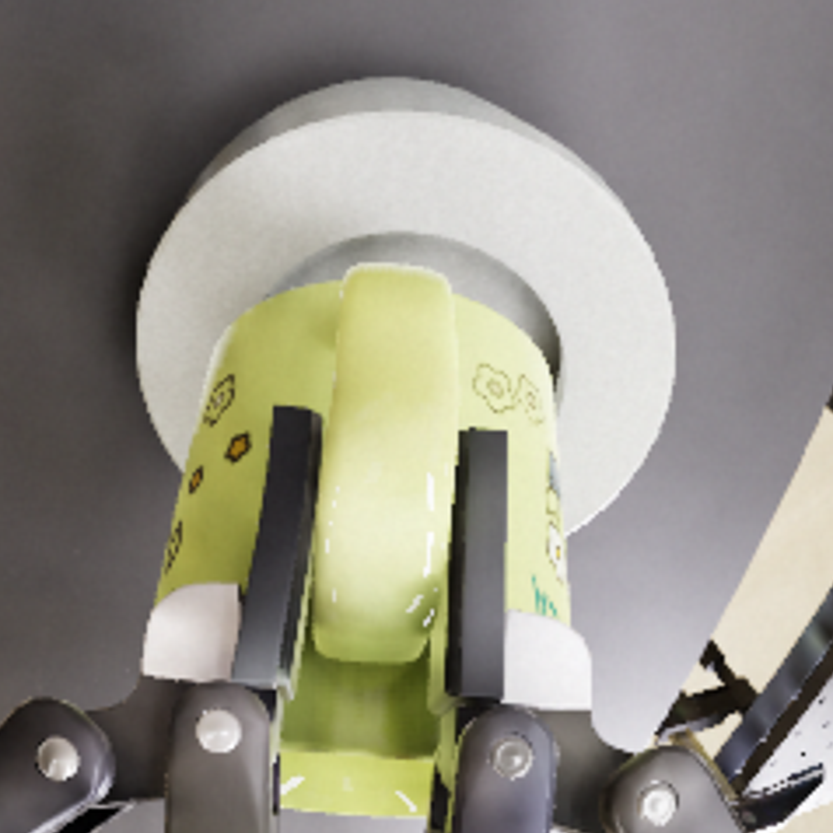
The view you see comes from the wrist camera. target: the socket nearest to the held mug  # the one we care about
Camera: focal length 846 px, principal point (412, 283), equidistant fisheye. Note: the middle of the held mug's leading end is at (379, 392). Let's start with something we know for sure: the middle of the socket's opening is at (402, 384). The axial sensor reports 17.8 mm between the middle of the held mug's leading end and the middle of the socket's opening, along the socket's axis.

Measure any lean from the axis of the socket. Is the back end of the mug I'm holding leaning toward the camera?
No.
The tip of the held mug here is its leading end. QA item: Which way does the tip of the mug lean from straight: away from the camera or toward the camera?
The tip leans 22° toward the camera.
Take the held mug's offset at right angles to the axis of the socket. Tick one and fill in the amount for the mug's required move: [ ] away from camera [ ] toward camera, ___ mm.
Away from camera, 8 mm
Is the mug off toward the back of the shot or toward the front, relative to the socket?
Toward the front
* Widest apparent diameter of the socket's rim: 324 px
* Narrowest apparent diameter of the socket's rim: 275 px
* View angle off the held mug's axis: 55°
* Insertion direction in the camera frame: [0.03, -0.42, 0.91]
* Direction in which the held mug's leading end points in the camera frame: [0.04, -0.74, 0.68]
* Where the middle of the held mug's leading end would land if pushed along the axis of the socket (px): (384, 355)
